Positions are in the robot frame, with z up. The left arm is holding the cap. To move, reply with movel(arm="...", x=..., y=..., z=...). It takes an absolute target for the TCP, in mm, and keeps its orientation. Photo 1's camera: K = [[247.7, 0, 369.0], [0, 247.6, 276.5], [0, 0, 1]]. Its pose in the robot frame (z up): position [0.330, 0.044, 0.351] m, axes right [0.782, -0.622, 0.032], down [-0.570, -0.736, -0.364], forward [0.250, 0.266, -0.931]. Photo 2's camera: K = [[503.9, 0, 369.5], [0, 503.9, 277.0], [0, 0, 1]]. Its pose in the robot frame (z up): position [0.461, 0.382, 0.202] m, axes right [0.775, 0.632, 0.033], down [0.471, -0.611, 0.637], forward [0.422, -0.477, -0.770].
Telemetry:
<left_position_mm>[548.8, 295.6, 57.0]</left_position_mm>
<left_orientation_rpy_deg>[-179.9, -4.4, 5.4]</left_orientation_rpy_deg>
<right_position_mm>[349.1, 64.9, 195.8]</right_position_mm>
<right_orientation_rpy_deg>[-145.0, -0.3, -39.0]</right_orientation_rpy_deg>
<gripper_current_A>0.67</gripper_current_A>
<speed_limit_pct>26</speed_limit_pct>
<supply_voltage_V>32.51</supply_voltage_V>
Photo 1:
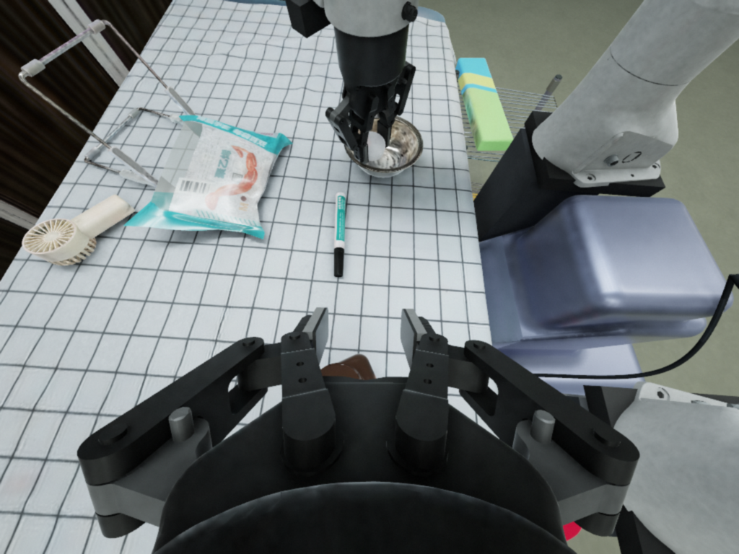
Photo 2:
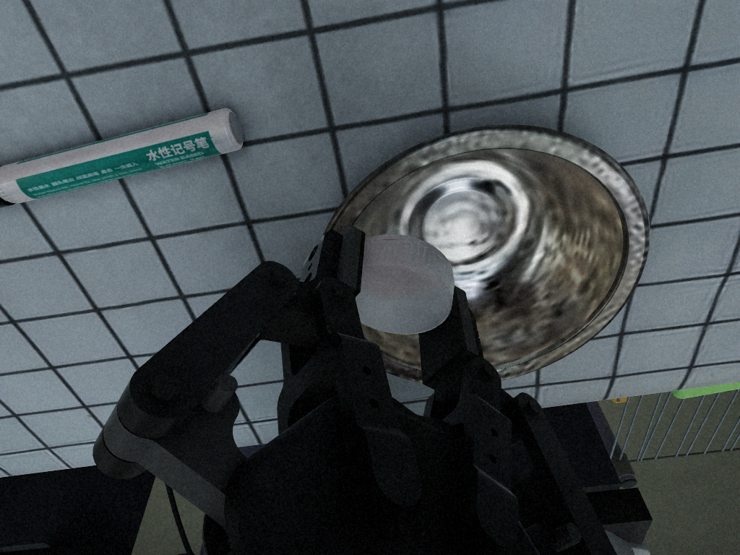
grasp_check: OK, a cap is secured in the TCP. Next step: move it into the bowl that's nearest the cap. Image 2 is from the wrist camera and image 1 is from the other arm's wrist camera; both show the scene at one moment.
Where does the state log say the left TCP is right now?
[548.8, 295.6, 57.0]
